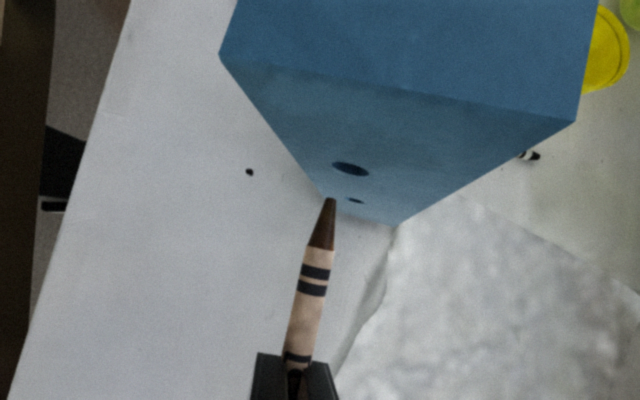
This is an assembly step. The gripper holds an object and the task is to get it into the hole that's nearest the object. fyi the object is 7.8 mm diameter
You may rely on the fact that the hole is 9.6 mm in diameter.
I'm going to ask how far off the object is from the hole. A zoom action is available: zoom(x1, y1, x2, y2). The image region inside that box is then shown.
zoom(220, 100, 430, 310)
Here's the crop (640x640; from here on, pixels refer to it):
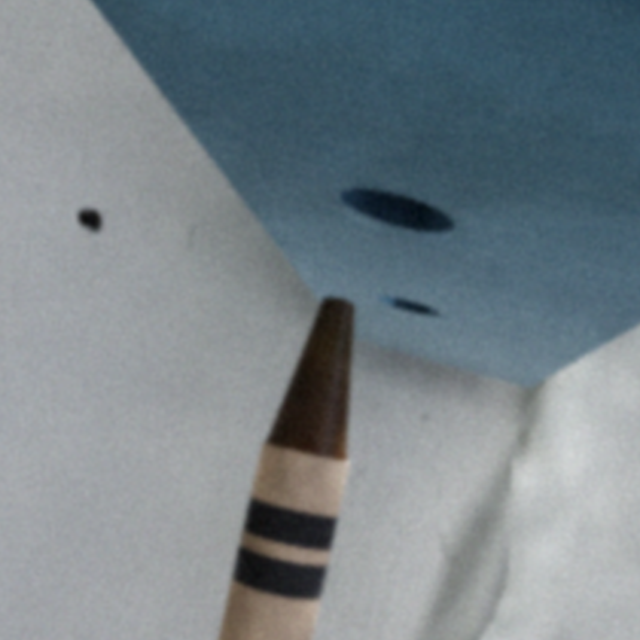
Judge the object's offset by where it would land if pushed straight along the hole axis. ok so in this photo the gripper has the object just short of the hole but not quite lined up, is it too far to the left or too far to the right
too far to the left
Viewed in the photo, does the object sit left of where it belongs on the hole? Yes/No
Yes
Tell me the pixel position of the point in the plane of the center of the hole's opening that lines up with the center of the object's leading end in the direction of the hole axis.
(361, 224)
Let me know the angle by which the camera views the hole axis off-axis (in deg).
75 deg
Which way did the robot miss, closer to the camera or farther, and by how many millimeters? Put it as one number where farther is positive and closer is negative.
+8 mm
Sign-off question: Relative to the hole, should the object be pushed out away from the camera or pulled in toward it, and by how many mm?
In toward the camera, 8 mm
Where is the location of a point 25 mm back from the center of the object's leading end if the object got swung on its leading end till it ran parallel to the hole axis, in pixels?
(257, 576)
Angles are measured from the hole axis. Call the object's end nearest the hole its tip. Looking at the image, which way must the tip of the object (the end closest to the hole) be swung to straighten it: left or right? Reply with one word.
right
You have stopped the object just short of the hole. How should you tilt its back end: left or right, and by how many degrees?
Left, 4°
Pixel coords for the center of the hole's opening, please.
(396, 211)
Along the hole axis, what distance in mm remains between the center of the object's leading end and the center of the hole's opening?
7 mm
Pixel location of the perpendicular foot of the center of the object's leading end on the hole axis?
(371, 295)
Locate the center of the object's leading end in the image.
(339, 299)
